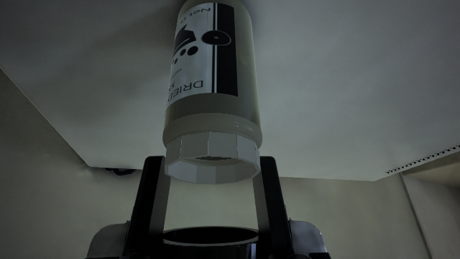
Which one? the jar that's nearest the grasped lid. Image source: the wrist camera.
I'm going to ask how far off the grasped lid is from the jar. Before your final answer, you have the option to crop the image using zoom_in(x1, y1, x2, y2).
zoom_in(100, 79, 280, 259)
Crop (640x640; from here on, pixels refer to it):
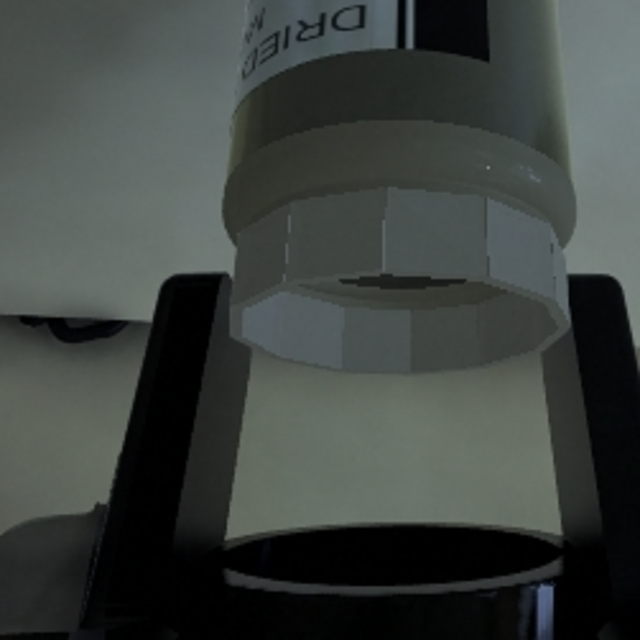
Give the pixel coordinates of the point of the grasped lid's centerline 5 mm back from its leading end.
(392, 599)
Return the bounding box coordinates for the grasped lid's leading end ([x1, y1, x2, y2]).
[181, 521, 596, 595]
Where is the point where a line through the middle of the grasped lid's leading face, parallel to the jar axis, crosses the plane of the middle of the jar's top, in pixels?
(396, 353)
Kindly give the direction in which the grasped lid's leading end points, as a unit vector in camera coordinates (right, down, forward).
[0.00, -0.96, 0.26]
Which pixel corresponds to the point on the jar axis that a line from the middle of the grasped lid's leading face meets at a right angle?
(397, 544)
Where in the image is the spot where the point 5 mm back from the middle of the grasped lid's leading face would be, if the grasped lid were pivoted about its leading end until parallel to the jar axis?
(392, 601)
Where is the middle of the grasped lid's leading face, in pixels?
(393, 549)
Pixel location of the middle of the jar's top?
(400, 332)
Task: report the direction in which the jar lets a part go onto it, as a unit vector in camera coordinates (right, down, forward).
[-0.02, -0.88, 0.47]
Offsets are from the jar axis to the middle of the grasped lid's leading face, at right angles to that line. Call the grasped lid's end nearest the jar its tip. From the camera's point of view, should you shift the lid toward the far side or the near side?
The near side
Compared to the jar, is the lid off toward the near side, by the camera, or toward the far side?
Toward the far side, 9 mm.
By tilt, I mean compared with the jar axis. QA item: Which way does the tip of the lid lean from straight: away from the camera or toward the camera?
The tip leans 12° toward the camera.
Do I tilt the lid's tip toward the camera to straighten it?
No.
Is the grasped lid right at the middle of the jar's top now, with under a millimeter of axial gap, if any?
no
